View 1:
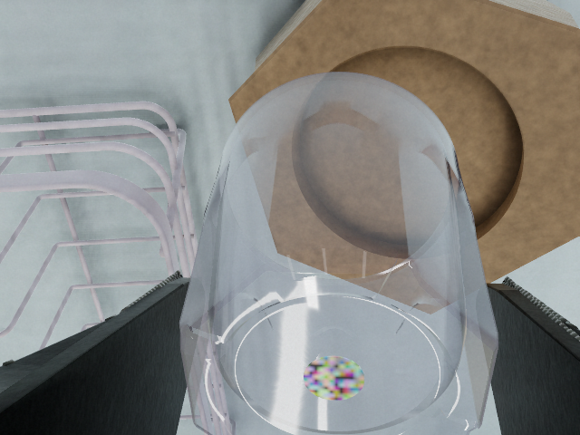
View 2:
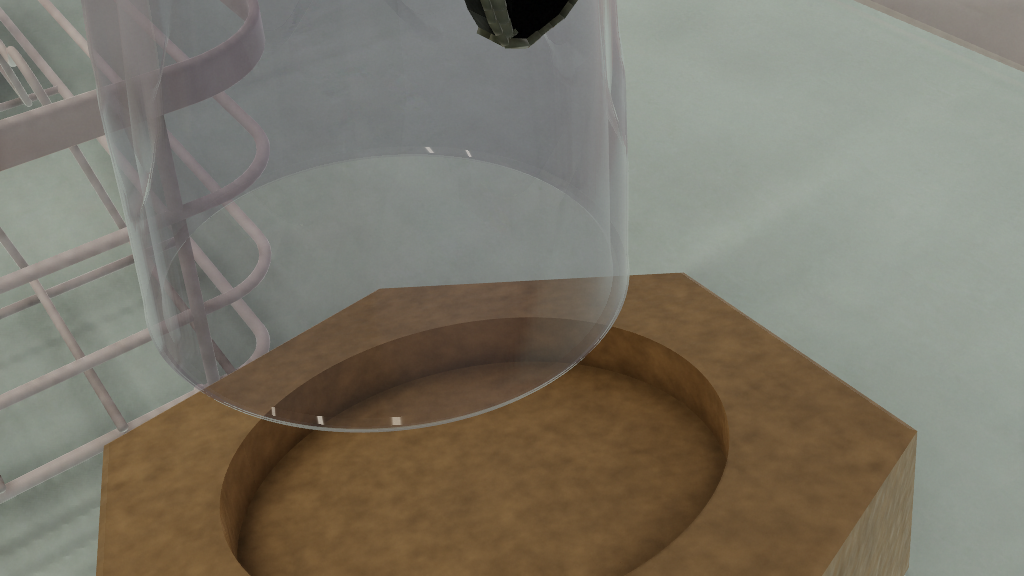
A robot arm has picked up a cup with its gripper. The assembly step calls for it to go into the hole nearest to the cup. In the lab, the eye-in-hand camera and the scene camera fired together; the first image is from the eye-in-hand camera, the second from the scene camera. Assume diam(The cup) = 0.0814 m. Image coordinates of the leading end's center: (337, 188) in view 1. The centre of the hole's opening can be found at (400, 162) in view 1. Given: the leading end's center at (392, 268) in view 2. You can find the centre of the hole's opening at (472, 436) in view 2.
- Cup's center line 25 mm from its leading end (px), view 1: (336, 225)
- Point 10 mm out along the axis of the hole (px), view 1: (395, 173)
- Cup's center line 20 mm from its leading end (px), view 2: (382, 166)
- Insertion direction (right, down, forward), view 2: [0.14, 0.89, 0.43]
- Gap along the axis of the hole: 26.8 mm
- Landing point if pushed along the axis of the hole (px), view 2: (420, 398)
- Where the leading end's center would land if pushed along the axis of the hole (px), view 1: (354, 158)
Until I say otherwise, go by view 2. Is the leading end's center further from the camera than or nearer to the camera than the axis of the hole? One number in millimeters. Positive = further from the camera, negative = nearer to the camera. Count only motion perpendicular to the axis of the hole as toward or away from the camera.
15.7
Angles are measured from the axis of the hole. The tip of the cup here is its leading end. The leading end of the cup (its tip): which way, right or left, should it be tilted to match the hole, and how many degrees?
Right, 5°
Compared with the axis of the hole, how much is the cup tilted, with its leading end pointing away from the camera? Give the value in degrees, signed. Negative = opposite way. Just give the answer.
12
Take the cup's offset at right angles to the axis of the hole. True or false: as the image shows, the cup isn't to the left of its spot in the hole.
False
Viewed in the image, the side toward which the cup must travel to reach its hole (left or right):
Right
